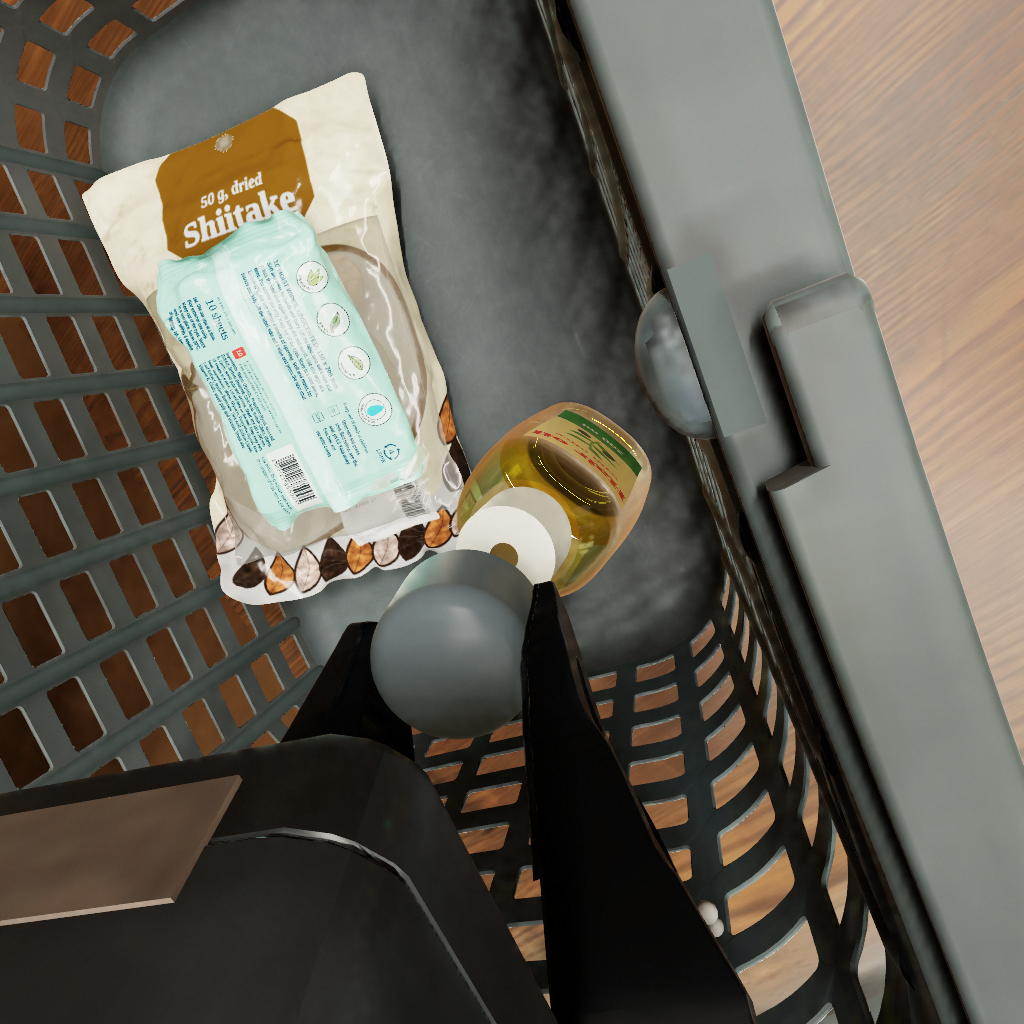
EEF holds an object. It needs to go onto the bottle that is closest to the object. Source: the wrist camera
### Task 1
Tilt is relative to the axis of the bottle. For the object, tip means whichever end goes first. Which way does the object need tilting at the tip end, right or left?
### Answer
Right
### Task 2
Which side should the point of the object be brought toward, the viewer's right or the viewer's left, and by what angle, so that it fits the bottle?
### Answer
The viewer's right, 8.7°
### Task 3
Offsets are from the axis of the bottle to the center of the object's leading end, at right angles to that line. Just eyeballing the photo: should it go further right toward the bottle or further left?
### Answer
It should go further left.
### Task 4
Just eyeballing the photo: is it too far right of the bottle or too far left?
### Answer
It's too far right.
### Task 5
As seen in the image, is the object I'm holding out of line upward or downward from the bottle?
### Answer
downward
